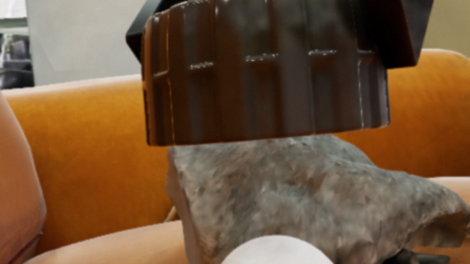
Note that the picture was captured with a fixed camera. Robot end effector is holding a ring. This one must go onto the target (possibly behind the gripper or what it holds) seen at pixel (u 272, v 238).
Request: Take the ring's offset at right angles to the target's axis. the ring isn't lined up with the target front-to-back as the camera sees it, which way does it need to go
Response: back, away from the camera

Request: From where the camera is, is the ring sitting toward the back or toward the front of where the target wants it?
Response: front

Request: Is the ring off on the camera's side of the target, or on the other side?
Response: the camera's side
